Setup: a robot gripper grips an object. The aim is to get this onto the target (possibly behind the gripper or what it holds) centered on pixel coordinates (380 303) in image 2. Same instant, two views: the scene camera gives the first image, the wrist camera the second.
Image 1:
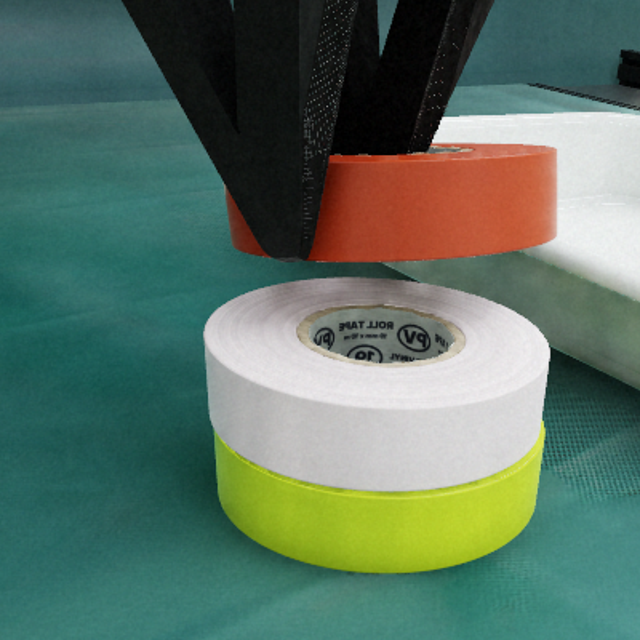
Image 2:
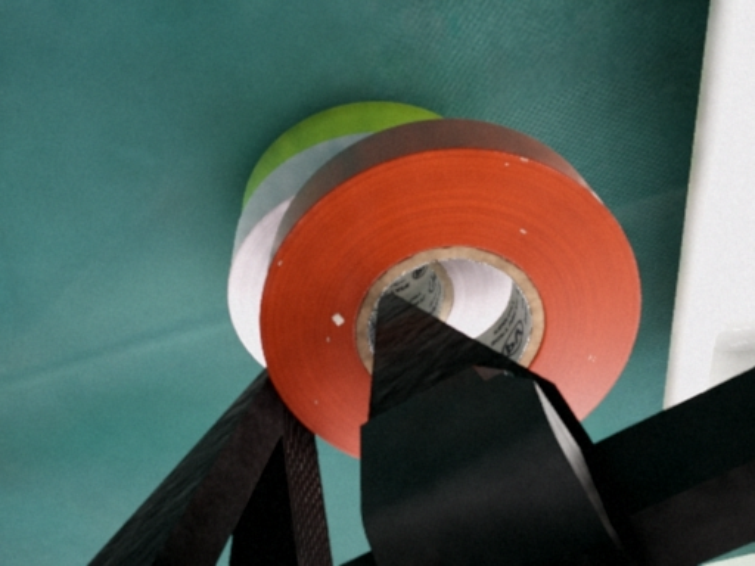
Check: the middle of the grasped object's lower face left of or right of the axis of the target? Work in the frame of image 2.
right
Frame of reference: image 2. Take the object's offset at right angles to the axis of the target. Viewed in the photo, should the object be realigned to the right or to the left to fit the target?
Left
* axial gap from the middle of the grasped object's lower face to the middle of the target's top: 15.5 mm
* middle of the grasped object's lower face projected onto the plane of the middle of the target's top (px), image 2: [430, 244]
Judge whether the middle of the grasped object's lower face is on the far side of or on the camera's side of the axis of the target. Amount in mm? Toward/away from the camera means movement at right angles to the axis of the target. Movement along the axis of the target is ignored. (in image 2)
16.0 mm to the camera's side
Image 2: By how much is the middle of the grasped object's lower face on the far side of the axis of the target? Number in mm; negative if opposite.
-16.0
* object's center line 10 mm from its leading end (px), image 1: [394, 192]
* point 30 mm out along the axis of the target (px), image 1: [386, 195]
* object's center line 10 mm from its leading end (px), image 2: [444, 308]
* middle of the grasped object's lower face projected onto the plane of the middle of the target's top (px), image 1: [395, 300]
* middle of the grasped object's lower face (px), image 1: [397, 237]
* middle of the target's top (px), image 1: [382, 332]
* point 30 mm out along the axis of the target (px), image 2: [389, 392]
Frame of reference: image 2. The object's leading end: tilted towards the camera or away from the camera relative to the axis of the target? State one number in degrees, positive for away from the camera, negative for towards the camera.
11
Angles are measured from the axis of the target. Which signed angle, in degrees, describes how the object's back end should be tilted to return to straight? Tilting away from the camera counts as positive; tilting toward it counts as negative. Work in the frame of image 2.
+11°
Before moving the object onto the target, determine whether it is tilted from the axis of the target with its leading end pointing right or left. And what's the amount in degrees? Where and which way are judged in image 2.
0°
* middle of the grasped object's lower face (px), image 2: [439, 285]
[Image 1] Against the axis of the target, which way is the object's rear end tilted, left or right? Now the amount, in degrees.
6° left
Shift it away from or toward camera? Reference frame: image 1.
Toward
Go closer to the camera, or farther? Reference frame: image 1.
Closer.
